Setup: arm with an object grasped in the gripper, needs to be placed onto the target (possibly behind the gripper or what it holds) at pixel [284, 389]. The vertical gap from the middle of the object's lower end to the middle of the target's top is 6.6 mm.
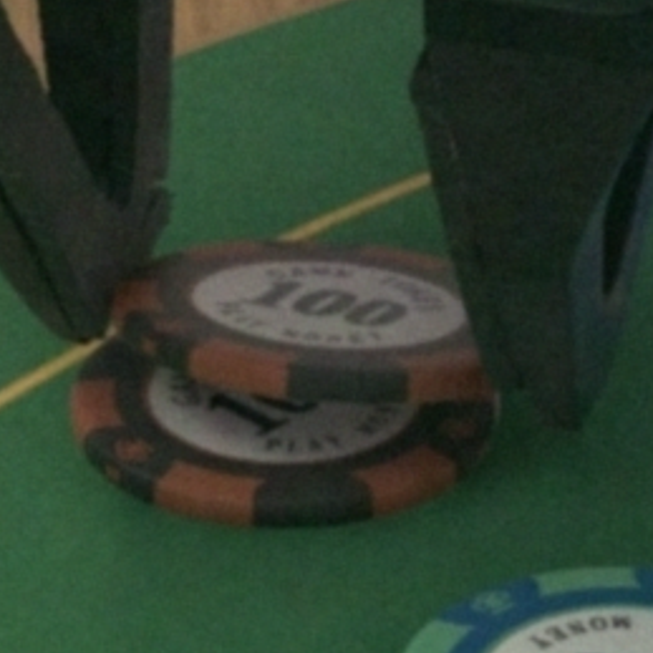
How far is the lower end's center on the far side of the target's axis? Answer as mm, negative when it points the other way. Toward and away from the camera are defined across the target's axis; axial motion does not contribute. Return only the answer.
-1
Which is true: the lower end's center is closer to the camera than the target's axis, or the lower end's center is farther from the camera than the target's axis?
closer
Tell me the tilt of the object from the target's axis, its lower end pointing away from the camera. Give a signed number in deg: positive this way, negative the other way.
-12
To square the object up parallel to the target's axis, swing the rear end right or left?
left
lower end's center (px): (326, 336)
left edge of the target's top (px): (69, 390)
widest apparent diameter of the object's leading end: 432 px
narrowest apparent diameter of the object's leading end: 135 px
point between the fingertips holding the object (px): (334, 342)
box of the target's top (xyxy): [74, 285, 498, 502]
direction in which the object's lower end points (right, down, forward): [-0.05, 0.94, 0.33]
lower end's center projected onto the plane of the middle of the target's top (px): (326, 397)
